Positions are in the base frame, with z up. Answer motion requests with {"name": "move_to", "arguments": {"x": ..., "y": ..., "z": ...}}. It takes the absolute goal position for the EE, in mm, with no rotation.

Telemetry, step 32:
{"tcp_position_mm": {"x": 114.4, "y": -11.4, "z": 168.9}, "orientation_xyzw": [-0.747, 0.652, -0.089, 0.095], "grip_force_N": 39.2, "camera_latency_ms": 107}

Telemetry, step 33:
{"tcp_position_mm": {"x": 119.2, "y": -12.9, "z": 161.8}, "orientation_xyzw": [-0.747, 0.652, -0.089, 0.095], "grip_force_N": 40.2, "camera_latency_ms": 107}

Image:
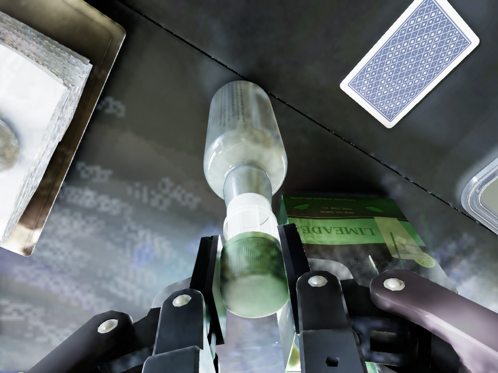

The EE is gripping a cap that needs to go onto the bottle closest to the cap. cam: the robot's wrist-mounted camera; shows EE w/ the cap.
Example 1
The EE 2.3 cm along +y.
{"name": "move_to", "arguments": {"x": 119.2, "y": 10.1, "z": 161.8}}
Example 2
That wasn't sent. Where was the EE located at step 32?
{"x": 114.4, "y": -11.4, "z": 168.9}
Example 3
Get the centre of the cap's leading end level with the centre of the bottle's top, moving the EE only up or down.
{"name": "move_to", "arguments": {"x": 119.2, "y": -12.9, "z": 156.8}}
